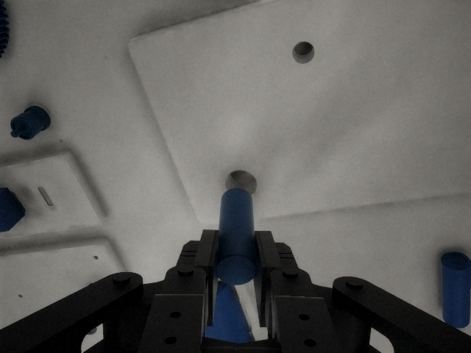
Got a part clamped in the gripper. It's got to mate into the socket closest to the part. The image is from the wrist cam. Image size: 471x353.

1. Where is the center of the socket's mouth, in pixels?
(240, 184)
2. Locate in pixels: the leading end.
(236, 201)
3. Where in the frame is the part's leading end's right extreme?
(252, 204)
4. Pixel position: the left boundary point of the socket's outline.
(225, 180)
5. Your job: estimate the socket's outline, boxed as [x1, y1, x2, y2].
[225, 170, 256, 197]
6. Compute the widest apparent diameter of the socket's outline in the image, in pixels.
32 px
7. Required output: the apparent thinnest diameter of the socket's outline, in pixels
26 px
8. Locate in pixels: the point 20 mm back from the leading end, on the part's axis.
(236, 224)
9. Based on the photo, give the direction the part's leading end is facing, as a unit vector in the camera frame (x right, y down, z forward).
[0.01, -0.47, 0.88]
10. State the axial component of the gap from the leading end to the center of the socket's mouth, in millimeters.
12.4 mm
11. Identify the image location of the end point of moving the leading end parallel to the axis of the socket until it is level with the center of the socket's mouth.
(240, 187)
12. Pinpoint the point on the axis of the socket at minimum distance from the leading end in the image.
(237, 197)
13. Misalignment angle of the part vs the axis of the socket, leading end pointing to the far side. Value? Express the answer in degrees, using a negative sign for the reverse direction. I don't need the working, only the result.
5
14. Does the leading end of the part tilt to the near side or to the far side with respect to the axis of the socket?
far side
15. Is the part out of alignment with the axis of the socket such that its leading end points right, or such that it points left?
left
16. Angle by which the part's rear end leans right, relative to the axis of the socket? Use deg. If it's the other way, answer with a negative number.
7
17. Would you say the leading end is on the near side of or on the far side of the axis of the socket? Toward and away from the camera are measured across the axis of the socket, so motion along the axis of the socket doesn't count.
far side
